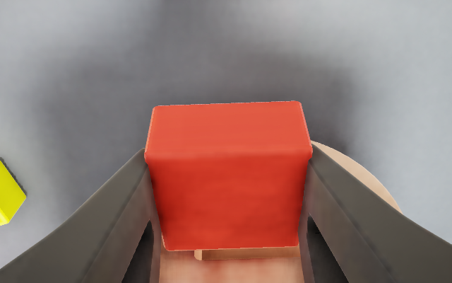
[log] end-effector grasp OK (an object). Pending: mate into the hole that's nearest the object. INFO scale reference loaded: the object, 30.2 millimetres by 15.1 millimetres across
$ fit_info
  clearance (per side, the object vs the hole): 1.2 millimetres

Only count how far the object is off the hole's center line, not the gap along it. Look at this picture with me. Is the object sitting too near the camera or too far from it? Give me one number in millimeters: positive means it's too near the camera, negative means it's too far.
+3 mm
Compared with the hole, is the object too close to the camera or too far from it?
Too close
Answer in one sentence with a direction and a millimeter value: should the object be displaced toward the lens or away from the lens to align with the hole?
It should be displaced 3 mm away from the lens.
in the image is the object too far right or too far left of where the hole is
too far left
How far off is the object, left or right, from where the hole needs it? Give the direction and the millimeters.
7 mm left
